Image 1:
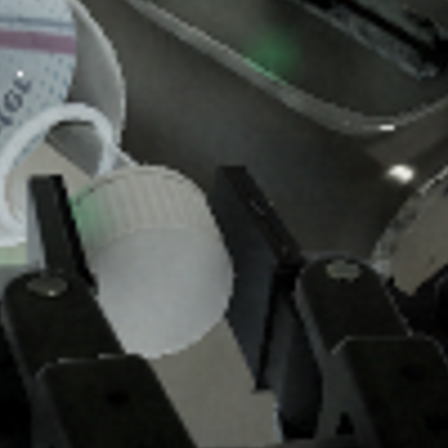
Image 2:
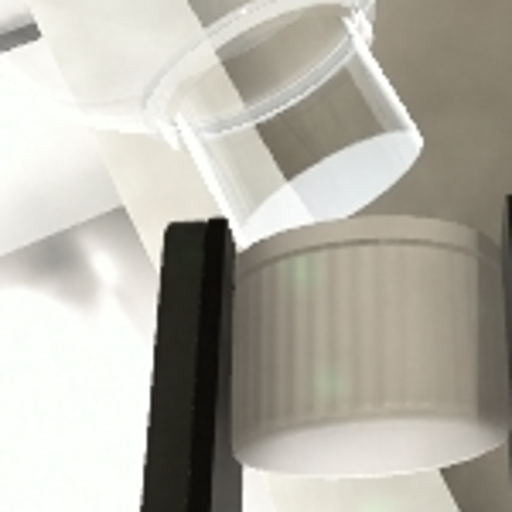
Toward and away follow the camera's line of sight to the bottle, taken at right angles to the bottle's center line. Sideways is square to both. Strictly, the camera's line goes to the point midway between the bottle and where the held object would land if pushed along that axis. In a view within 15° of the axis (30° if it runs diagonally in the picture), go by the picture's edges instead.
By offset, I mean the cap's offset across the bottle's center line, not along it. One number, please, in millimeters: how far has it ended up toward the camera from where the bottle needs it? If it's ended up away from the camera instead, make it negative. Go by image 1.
+3 mm

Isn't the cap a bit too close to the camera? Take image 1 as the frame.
Yes

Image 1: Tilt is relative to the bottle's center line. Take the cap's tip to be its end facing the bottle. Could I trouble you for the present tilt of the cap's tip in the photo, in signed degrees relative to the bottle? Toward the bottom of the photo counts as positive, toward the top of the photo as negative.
-17°

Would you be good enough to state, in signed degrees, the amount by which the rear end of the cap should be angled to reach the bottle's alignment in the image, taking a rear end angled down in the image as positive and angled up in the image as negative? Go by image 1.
-17°

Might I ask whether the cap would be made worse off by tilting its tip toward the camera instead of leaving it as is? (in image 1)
No

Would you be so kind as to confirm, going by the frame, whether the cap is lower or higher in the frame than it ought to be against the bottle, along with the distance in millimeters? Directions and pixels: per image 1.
Higher, 1 mm
